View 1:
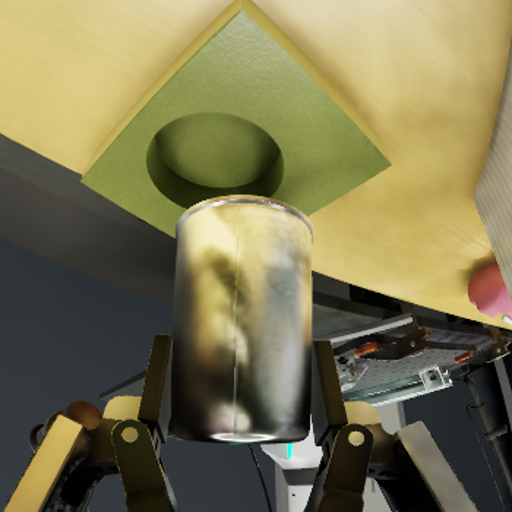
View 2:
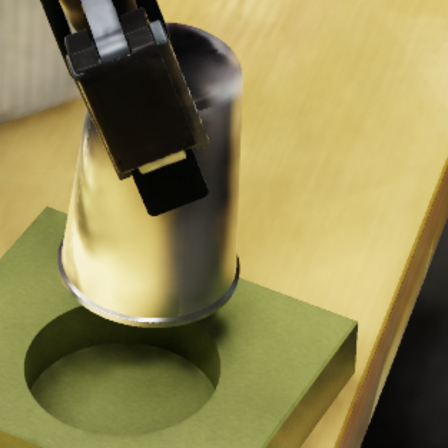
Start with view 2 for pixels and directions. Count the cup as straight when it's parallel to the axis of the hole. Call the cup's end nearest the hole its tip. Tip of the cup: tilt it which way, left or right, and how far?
4° to the right
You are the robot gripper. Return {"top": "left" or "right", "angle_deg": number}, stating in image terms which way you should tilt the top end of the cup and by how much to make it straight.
{"top": "left", "angle_deg": 4}
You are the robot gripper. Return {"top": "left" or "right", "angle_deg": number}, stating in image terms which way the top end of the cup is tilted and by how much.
{"top": "right", "angle_deg": 4}
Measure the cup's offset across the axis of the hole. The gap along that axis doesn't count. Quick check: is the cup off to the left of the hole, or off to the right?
It's off to the right.
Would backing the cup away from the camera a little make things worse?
Yes
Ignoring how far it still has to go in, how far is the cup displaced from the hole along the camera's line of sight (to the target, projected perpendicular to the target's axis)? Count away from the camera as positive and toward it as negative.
+19 mm
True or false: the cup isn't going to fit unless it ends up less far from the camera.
True
